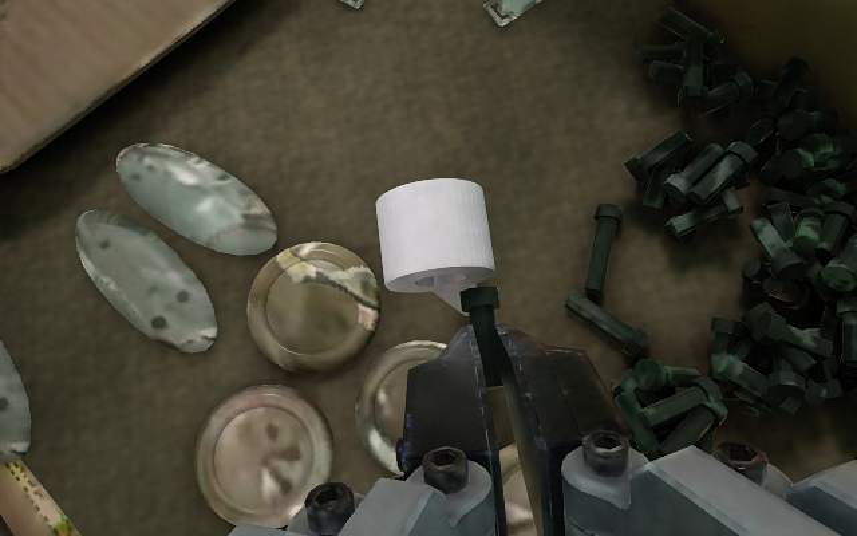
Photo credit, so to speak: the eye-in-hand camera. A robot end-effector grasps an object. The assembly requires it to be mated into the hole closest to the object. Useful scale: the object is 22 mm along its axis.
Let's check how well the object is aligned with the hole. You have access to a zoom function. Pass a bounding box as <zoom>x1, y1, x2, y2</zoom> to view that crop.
<zoom>400, 220, 600, 420</zoom>
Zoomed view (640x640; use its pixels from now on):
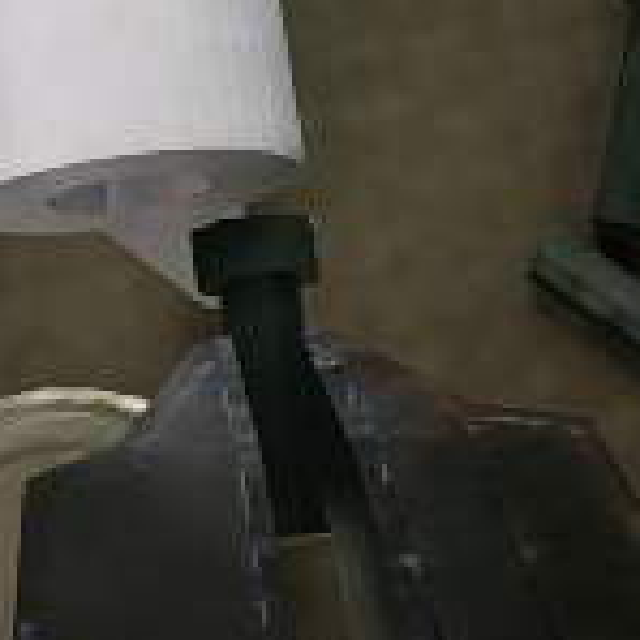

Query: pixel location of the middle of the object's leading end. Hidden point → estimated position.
(252, 228)

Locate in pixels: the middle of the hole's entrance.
(128, 194)

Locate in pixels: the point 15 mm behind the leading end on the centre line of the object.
(278, 441)

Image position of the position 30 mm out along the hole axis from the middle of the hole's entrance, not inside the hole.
(186, 632)

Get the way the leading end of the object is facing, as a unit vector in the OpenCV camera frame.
[-0.10, -0.96, 0.26]

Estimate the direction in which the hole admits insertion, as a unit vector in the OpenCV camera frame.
[-0.12, -0.97, 0.23]

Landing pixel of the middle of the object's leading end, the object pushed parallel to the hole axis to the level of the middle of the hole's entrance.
(246, 183)

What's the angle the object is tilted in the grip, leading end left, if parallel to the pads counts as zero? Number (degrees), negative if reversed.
0

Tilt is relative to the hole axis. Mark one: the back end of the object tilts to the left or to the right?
left

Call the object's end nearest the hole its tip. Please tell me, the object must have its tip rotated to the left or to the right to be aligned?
To the left.
